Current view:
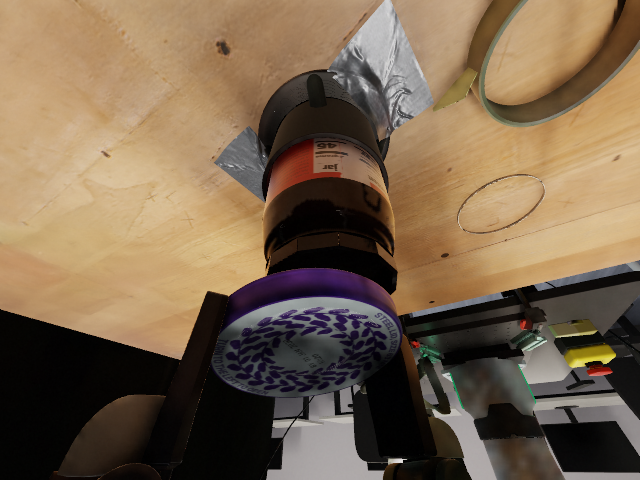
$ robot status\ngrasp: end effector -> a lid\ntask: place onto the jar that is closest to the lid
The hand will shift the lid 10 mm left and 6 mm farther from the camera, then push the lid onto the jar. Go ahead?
Not yet. That move goes the wrong way. Tilt the lid's tail end 6° left and 11° farther from the camera, pivoting on its leading end. Move the lid 10 mm right and 6 mm farther from the camera. Then guide it straight on.
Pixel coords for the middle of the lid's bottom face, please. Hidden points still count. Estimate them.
[307, 333]
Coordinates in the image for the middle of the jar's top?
[330, 288]
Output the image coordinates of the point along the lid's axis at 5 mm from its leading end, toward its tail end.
[308, 346]
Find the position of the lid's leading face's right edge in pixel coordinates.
[394, 323]
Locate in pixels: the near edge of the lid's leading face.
[299, 267]
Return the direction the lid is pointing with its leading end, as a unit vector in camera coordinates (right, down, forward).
[-0.12, -0.60, 0.79]
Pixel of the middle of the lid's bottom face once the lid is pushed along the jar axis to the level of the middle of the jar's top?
[308, 281]
